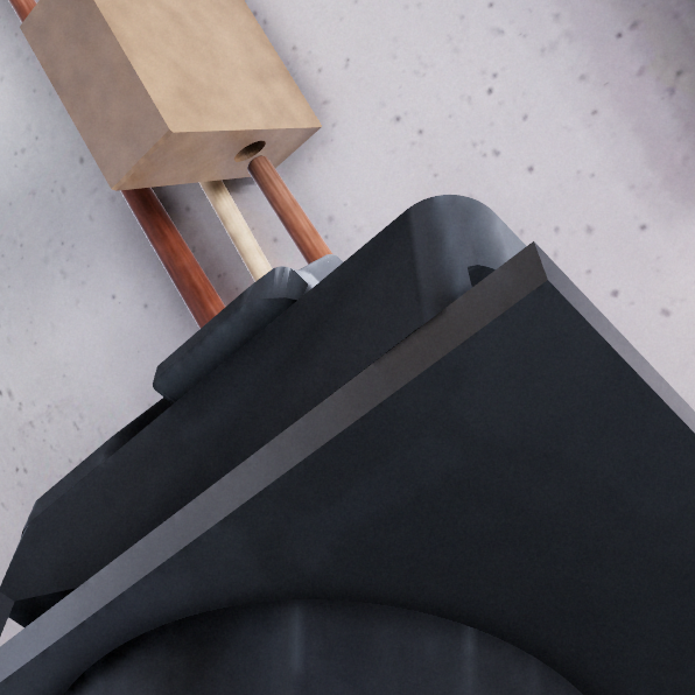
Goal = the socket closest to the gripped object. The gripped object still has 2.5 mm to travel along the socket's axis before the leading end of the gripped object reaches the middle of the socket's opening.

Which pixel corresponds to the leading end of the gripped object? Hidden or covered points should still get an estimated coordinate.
(255, 161)
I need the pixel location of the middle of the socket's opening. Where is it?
(249, 151)
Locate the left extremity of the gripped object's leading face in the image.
(245, 167)
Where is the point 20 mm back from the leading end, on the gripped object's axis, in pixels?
(307, 240)
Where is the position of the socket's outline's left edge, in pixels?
(234, 160)
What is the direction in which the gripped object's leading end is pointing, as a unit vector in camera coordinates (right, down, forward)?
[-0.52, -0.81, 0.26]
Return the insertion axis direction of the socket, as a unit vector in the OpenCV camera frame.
[-0.50, -0.85, 0.17]
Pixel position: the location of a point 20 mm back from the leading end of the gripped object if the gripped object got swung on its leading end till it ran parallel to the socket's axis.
(305, 244)
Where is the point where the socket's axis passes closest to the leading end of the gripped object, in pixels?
(255, 161)
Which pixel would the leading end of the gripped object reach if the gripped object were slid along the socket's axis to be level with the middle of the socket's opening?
(249, 151)
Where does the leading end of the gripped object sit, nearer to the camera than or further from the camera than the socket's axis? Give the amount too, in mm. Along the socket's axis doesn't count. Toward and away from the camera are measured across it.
0 mm
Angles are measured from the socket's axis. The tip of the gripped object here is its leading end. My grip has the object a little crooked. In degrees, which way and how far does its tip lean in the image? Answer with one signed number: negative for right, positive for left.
2°
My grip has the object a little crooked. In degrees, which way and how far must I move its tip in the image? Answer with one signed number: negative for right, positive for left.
-2°
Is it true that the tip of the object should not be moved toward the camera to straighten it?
No
